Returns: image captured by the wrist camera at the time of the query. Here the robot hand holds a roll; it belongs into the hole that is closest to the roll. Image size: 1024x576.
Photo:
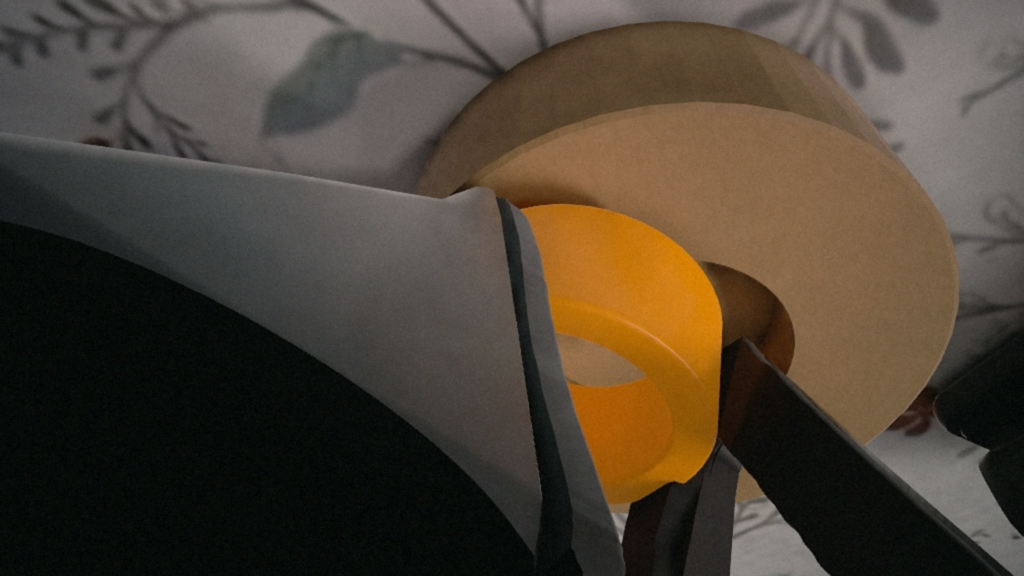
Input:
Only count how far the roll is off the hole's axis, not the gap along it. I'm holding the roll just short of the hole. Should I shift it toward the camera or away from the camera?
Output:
I should shift it away from the camera.
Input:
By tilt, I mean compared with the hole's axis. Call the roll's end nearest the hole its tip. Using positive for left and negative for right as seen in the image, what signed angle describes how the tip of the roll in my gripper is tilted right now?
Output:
-12°
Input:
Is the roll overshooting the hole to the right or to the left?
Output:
left
